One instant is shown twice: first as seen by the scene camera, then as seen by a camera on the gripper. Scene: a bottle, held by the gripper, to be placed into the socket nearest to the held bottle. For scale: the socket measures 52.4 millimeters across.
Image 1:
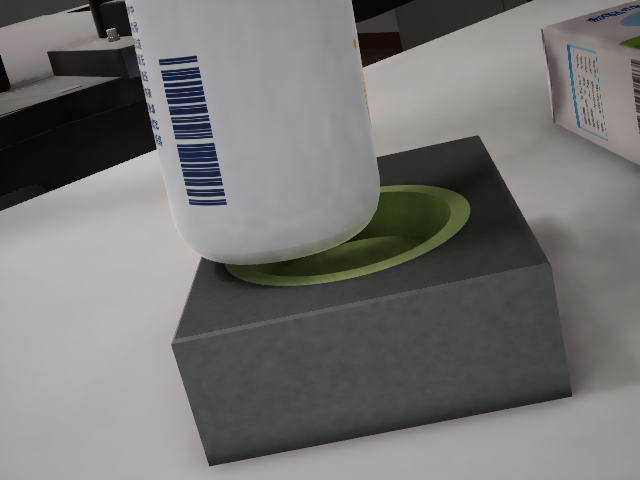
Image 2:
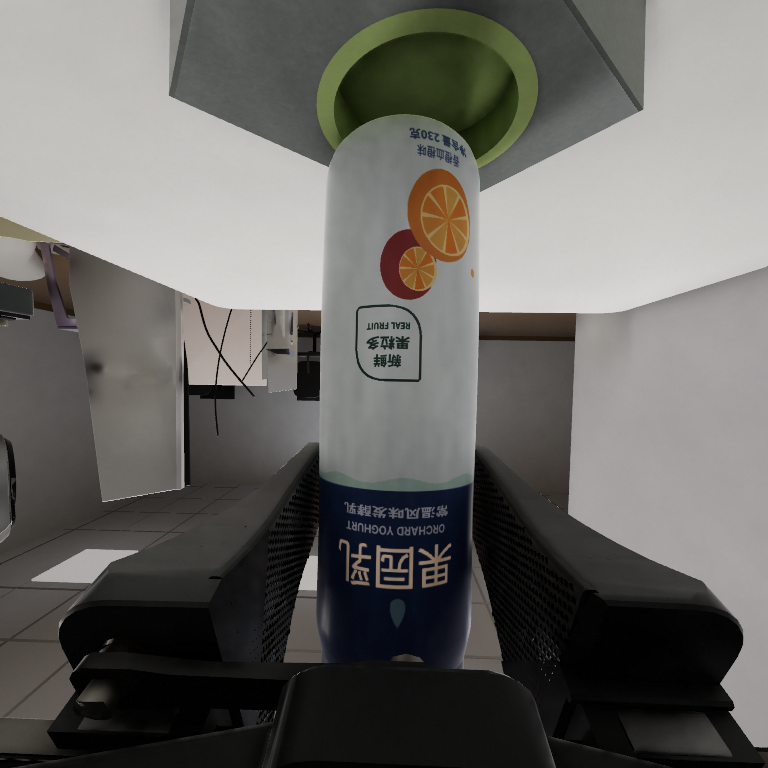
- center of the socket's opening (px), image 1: (345, 230)
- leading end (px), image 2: (402, 164)
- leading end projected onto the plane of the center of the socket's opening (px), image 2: (402, 153)
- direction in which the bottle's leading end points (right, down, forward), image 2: [0.02, -1.00, 0.07]

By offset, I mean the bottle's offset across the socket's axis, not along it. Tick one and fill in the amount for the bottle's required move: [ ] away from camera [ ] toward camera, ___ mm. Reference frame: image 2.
Toward camera, 14.2 mm

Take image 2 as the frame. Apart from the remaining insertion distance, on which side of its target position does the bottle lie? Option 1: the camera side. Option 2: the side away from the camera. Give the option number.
2

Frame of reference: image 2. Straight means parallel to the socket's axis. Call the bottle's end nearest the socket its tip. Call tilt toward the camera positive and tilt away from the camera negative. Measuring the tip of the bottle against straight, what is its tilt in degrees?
-5°

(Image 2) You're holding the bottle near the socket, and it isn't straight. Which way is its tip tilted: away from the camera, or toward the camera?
away
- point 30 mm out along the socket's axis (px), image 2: (421, 223)
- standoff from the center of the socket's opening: 3.5 mm
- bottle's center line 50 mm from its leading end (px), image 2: (399, 309)
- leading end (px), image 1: (283, 236)
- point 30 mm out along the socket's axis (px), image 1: (318, 114)
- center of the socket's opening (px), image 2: (423, 121)
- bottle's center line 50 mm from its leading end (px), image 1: (244, 29)
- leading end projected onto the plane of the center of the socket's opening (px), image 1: (287, 249)

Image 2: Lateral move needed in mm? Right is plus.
6.3 mm
